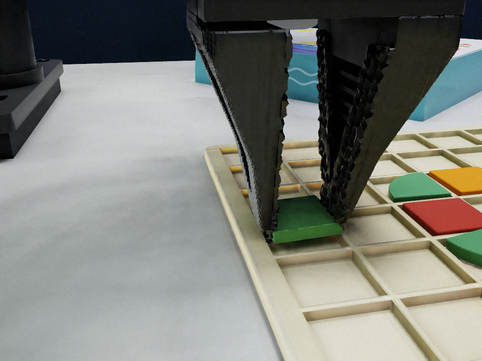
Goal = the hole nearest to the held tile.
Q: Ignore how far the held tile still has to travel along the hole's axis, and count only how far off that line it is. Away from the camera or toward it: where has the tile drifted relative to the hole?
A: Away from it
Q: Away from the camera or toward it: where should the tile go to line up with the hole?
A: Toward it
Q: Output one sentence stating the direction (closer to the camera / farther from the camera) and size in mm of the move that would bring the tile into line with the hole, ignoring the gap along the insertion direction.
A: Move it 4.5 mm closer to the camera.
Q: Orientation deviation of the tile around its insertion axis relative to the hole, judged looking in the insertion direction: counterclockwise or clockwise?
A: counterclockwise
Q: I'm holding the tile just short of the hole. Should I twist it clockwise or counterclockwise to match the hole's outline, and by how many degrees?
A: Clockwise, 3.6 degrees.
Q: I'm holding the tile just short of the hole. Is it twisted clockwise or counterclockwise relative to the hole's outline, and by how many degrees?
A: Counterclockwise, 3.6 degrees.
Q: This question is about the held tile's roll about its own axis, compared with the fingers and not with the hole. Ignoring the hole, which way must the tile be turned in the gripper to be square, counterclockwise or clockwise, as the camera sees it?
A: It must be turned clockwise in the gripper.
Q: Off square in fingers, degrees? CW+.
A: -5.5°
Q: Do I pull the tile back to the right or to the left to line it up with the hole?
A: right
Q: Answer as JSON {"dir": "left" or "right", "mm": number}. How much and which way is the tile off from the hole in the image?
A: {"dir": "left", "mm": 1.4}
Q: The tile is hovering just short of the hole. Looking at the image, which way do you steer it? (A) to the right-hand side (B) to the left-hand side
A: A
